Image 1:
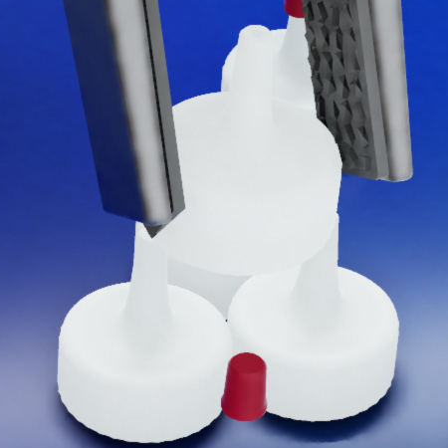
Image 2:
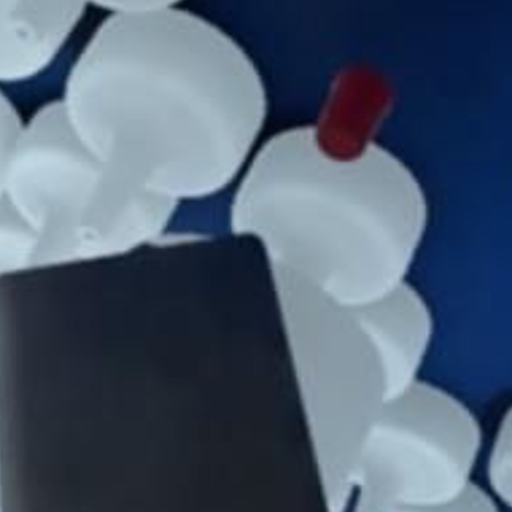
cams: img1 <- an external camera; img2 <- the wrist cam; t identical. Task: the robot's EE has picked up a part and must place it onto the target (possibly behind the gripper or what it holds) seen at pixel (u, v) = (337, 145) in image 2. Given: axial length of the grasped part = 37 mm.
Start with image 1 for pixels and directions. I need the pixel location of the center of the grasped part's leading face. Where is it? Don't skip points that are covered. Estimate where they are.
[236, 211]
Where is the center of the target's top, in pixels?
[247, 363]
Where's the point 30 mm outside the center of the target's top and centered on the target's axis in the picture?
[259, 228]
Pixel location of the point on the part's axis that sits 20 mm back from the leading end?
[247, 118]
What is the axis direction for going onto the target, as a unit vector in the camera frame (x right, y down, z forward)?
[-0.04, 0.77, 0.64]
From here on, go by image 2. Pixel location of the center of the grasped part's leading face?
[247, 336]
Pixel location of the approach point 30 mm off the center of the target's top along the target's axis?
[249, 328]
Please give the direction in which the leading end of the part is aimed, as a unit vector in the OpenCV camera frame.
[0.44, -0.78, 0.45]
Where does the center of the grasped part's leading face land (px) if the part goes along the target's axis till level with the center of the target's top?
[347, 126]
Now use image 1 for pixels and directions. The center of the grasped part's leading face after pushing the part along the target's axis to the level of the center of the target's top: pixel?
[224, 362]
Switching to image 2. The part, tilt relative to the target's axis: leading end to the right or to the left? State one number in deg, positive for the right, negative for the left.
+3
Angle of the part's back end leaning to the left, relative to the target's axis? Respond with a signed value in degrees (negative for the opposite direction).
+3
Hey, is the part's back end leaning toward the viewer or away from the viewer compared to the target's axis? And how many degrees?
1° away
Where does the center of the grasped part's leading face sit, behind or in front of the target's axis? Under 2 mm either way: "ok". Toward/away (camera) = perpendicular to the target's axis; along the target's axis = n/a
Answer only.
In front
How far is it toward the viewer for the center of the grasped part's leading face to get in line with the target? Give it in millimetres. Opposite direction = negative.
-4
